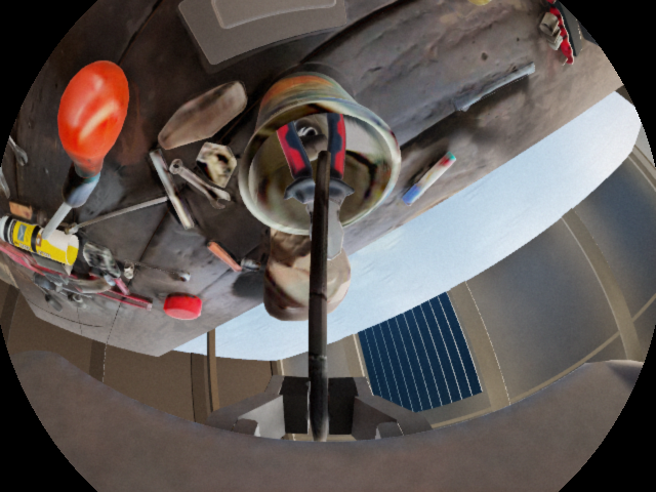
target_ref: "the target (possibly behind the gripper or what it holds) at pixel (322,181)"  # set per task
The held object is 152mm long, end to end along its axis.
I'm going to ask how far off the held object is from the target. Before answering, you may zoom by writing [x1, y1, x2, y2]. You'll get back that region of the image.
[90, 0, 420, 330]
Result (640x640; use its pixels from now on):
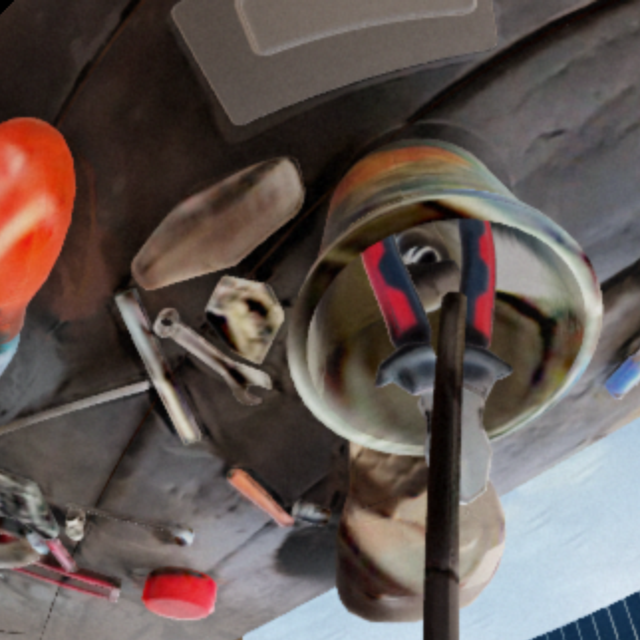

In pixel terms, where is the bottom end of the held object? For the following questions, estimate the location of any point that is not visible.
[454, 300]

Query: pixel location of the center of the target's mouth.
[450, 351]

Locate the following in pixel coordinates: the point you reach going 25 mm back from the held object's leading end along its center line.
[452, 365]

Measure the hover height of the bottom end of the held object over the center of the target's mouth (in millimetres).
4.0 mm

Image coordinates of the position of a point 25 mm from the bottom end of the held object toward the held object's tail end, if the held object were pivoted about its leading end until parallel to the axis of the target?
[471, 349]

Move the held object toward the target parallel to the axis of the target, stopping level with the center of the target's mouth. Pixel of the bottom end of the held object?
[452, 293]

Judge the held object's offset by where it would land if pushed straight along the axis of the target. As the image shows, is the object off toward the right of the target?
Yes

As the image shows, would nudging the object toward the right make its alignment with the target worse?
Yes

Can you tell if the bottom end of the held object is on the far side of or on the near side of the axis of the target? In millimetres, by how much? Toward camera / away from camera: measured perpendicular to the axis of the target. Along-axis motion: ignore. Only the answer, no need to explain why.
Near side, 22.1 mm

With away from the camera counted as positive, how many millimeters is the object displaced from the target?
-22.1 mm

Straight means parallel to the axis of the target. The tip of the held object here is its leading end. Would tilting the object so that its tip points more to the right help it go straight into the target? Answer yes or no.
no

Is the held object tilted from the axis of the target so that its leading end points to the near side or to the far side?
Near side
